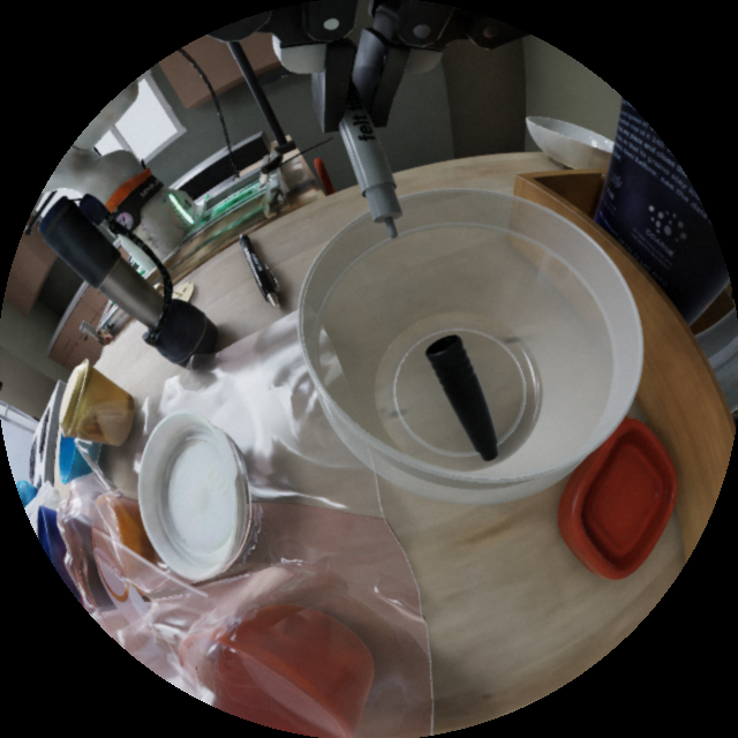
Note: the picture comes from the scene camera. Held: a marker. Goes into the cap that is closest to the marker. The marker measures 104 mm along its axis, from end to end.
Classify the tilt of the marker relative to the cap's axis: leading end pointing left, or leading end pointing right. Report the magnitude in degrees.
14° left
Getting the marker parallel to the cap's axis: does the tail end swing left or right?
Left
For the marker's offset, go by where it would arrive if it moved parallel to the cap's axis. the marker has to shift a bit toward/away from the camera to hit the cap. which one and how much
toward, 4.3 mm
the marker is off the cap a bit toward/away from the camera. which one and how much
away, 4.3 mm
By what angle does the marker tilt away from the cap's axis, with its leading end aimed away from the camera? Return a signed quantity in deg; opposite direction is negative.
-6
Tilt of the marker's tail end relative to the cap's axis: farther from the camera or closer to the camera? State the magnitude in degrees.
6° farther
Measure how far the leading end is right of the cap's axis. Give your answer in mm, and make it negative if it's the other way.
2.8
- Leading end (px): (394, 238)
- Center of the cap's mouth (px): (442, 344)
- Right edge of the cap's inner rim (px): (457, 336)
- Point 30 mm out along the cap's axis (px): (394, 256)
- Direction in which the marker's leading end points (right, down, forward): [0.27, 0.93, 0.25]
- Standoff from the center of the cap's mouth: 35.1 mm
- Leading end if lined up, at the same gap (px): (385, 241)
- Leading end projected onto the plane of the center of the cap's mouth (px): (448, 336)
